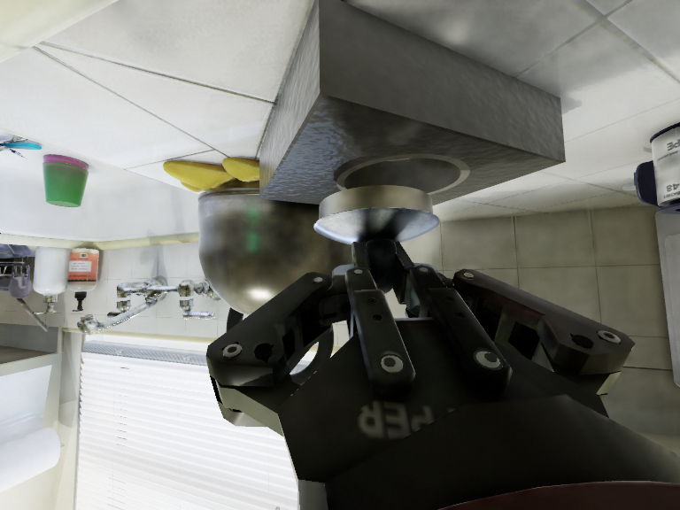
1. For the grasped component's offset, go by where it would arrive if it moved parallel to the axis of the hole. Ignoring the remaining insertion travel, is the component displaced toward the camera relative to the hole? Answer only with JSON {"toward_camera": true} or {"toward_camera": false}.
{"toward_camera": true}
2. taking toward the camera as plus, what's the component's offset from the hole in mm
+17.9 mm
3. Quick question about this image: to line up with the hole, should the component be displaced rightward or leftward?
It should be displaced rightward.
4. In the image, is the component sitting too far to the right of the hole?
No
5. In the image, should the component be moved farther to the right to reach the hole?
Yes
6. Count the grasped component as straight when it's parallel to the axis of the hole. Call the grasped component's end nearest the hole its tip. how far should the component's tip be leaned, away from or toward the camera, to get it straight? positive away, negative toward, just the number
-5°
